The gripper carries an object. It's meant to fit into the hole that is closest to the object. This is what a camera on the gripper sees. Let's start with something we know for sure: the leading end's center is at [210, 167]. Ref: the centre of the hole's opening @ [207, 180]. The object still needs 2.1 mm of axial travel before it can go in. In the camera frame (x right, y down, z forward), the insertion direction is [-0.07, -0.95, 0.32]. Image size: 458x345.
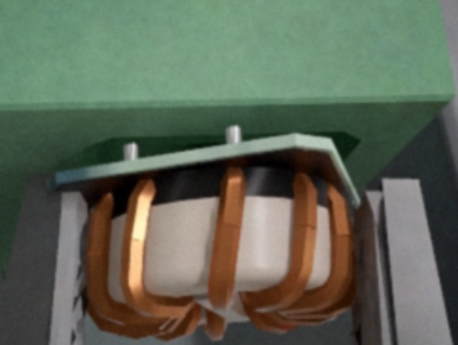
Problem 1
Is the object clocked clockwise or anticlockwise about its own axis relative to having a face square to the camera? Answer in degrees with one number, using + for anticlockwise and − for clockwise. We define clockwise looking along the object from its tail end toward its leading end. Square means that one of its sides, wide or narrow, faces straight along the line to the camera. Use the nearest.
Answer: +14
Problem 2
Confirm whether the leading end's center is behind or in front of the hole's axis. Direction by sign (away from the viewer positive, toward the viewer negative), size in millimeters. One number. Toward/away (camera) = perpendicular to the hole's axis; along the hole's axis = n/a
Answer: -12.0
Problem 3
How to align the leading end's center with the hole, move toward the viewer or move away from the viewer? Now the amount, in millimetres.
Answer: 12.0 mm away
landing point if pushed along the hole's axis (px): [209, 152]
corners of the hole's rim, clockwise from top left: [83, 138], [370, 130], [300, 211], [77, 219]
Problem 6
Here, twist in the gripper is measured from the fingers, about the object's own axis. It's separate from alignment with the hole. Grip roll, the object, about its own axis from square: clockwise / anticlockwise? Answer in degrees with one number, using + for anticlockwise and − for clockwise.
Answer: +16
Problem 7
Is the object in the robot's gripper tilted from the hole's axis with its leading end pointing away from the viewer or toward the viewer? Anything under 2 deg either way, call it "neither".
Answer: neither
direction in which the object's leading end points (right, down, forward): [-0.06, -0.95, 0.32]
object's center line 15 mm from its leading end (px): [218, 277]
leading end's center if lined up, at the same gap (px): [208, 193]
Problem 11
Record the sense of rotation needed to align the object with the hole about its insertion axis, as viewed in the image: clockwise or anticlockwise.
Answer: clockwise
